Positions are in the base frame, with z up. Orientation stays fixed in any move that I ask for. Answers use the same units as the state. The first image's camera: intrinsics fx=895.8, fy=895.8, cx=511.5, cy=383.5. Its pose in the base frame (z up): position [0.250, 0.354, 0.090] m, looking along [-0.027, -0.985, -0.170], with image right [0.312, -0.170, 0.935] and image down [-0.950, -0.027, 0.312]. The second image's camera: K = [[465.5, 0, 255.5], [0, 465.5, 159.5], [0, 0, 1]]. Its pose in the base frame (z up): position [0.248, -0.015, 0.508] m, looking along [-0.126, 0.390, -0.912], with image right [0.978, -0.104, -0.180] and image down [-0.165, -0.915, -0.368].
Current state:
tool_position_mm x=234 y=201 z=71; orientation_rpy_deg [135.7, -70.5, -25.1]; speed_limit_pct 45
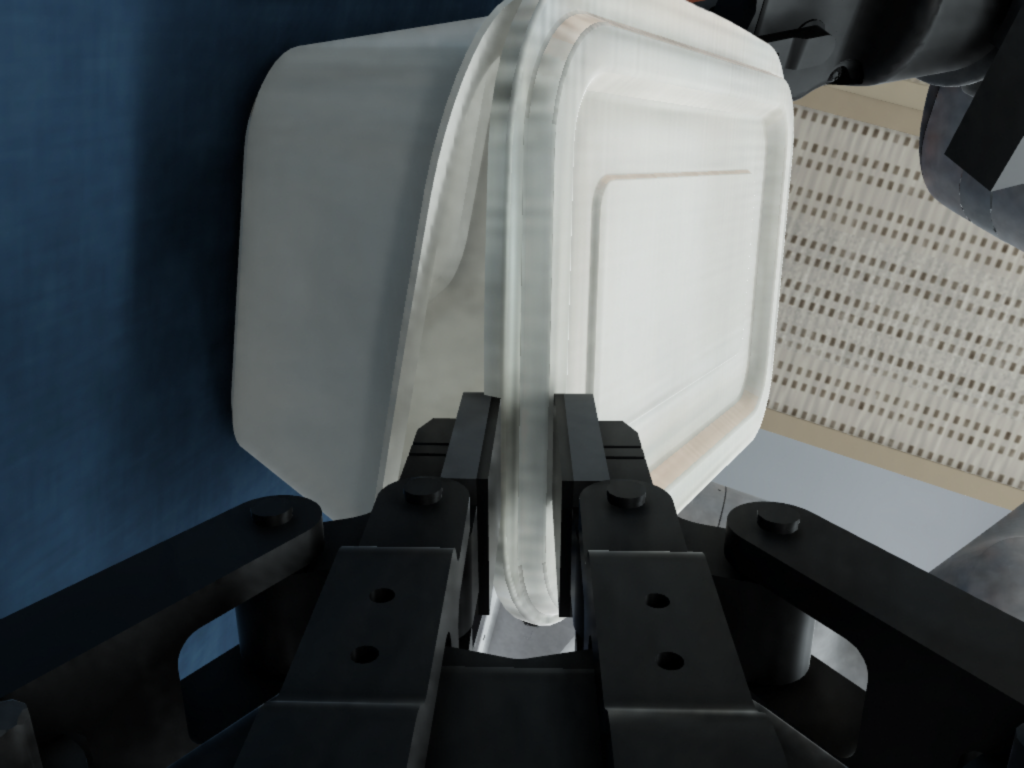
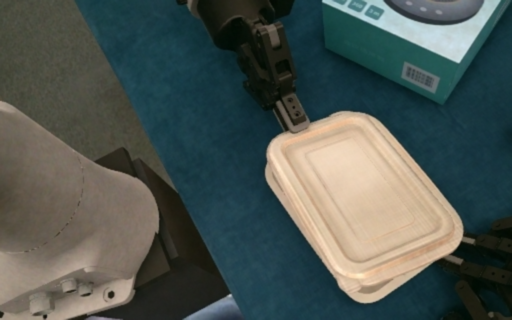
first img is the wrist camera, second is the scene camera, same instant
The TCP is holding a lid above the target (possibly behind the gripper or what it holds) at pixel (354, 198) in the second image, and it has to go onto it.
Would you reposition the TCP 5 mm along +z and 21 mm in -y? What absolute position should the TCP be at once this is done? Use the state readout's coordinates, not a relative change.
x=234 y=180 z=76
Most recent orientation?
[135.7, -70.5, -25.1]
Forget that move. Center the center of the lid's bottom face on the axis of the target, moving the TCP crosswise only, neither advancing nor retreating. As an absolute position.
x=233 y=201 z=71
